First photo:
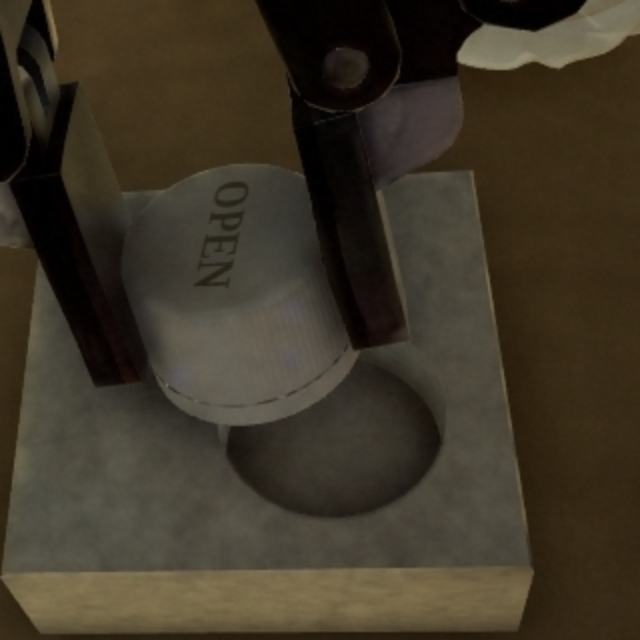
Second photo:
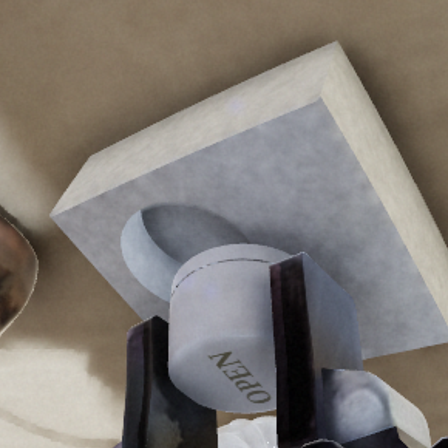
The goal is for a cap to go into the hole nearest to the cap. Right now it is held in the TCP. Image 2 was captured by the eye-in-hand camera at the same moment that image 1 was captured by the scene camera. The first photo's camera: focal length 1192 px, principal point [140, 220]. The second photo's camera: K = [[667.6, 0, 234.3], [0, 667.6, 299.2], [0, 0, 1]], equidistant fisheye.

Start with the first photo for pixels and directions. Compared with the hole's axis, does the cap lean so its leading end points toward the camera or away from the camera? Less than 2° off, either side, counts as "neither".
Toward
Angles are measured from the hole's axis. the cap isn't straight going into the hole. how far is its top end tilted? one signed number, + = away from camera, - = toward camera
+11.8°
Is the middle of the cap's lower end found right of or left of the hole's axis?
Left
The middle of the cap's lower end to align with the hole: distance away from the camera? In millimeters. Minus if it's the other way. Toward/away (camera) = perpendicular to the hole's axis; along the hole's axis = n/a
-10.5
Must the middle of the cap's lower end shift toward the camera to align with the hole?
Yes
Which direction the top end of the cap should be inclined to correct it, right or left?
It should be inclined to the right.
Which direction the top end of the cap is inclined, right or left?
It is inclined to the left.
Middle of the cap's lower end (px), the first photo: [257, 338]
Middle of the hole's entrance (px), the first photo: [329, 410]
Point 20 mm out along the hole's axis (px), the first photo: [324, 337]
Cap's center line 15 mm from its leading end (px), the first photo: [232, 266]
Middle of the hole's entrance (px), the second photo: [188, 260]
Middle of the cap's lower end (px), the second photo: [244, 293]
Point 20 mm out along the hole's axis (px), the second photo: [159, 327]
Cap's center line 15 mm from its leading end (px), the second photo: [243, 352]
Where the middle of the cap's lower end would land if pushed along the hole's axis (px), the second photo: [248, 280]
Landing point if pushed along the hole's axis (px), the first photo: [259, 352]
